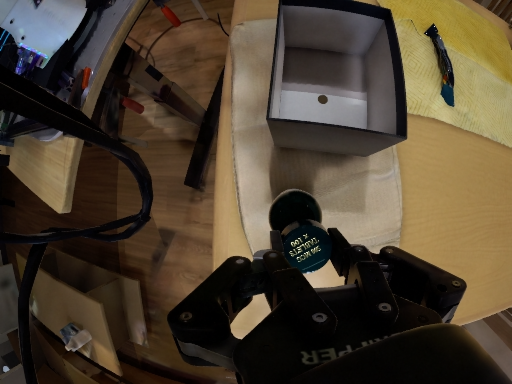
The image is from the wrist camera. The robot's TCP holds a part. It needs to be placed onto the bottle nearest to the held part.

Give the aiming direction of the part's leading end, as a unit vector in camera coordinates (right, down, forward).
[0.05, -0.22, 0.97]
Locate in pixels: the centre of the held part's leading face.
[303, 243]
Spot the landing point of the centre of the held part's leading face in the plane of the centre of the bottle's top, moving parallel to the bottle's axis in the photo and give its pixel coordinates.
[303, 240]
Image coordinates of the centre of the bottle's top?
[296, 221]
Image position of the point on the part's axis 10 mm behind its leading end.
[305, 249]
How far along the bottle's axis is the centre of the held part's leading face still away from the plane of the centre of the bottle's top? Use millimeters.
Hard to tell when looking along the axis: probably 1 to 19 mm. A look from the side would settle it.
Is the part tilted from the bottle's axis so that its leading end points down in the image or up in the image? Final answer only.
Up
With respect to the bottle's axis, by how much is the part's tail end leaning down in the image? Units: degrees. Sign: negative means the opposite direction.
12
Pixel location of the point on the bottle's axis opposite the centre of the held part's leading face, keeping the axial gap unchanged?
[297, 223]
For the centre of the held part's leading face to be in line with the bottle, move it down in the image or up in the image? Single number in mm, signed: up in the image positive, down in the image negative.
15.4
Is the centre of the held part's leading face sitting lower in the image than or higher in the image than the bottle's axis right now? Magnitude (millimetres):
15.4 mm lower
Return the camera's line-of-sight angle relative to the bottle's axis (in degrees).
9
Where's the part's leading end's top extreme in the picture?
[305, 218]
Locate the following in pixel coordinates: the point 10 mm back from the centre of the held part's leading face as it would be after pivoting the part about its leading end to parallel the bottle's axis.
[304, 246]
